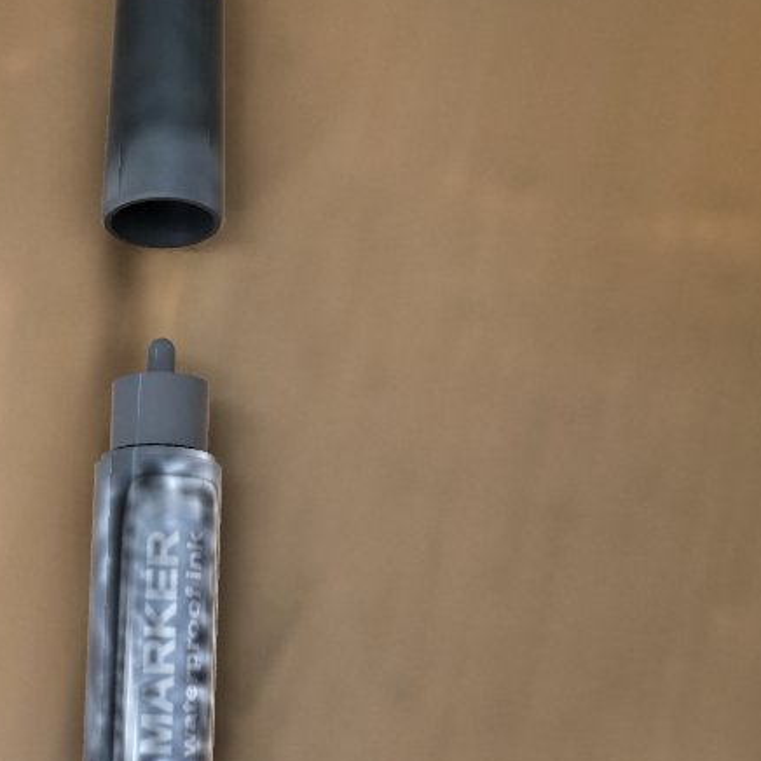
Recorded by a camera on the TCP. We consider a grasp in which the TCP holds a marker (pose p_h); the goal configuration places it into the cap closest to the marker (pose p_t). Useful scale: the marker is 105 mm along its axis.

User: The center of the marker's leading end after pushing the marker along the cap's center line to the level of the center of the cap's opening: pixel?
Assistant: (166, 215)

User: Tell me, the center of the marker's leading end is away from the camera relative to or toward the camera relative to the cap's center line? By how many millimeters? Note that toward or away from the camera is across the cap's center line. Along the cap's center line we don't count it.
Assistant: 3.0 mm toward

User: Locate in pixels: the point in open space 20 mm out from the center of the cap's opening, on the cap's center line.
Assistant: (158, 350)

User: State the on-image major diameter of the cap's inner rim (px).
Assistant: 103

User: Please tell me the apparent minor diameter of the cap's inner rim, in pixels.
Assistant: 46

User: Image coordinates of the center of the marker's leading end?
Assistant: (162, 338)

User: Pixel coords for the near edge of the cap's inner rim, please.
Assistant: (163, 199)

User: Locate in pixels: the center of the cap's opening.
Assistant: (162, 224)

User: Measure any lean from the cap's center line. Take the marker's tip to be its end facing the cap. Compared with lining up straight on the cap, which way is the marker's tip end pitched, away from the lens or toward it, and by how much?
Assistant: Toward the lens, 2°

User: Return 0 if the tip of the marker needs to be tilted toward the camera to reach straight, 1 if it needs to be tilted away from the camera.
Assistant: 1
